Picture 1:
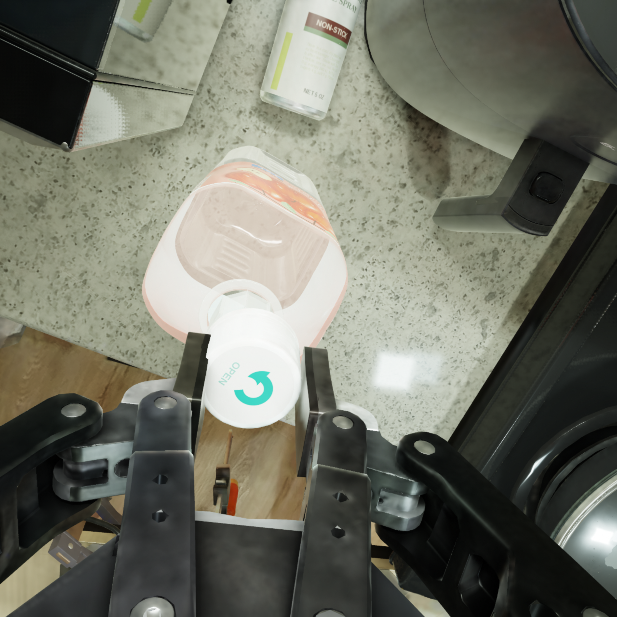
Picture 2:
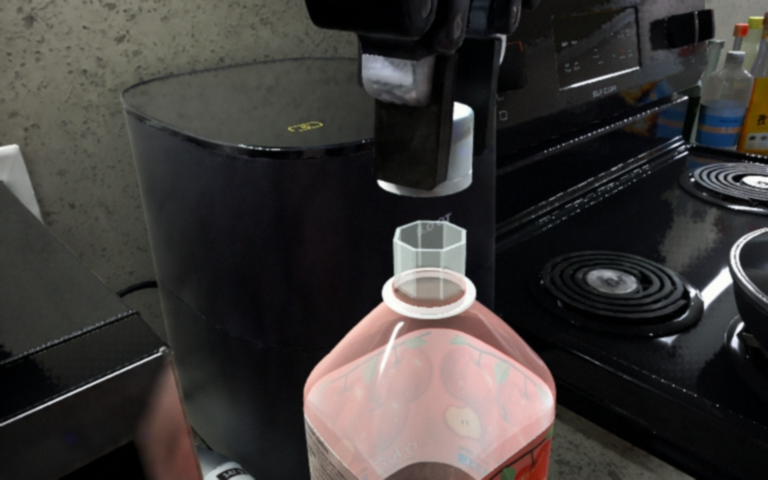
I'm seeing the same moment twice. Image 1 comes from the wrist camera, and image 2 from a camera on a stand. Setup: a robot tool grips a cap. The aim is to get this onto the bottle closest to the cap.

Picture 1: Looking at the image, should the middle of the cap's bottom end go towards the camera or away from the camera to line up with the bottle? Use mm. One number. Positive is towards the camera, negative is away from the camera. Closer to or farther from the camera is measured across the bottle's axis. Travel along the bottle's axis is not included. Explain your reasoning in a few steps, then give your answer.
Picture 1: leading end at [251, 351], bottle at [242, 339]
Picture 2: leading end at [424, 180], bottle at [430, 235]
Let g be the gap along the axis, d the offset away from picture 1's camera, and s the offset to the right in picture 1
s ≈ 3.6 mm
In picture 1 it looks 3.3 mm out along the axis: 0.4 g + 0.92 d - 0.02 s = 3.3
In picture 2 it looks 17.8 mm out along the axis: 0.91 g - 0.18 d + 0.38 s = 17.8
Solving: g = 17.3 mm, d = -3.9 mm
Answer: -3.9

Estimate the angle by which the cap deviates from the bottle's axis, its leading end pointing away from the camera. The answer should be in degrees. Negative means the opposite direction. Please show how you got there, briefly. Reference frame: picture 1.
Leading end at [251, 351]
20 mm back along its center line: [249, 380]
If it were straight, that would be at [249, 379]
The difference has a component of 0.8 px away from the camera
At about 3.09 px/mm, that's 0.8 / 3.09 = 0.3 mm
Its back end leans asin(0.3 / 20) = 1° that way, so its leading end points towards the camera
Answer: -1

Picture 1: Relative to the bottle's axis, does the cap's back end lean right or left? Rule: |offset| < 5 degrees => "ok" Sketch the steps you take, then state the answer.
Leading end at [251, 351]
20 mm back along its center line: [249, 380]
If it were straight, that would be at [249, 379]
The difference has a component of 0.0 px left
At about 3.47 px/mm, that's 0.0 / 3.47 = 0.0 mm
Its back end leans asin(0.0 / 20) = 0° that way
Answer: ok
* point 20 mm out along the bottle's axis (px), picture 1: [239, 364]
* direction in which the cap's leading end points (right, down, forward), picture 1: [-0.06, -0.36, 0.93]
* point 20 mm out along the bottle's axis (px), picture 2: [430, 177]
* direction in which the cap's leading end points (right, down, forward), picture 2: [0.02, 0.90, 0.44]
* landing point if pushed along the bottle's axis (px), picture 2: [424, 228]
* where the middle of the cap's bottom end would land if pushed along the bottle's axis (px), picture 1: [253, 330]

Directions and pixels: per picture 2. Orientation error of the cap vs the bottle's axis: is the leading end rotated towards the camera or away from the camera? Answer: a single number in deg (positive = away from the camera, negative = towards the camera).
0

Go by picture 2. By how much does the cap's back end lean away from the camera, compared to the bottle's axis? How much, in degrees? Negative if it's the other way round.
0
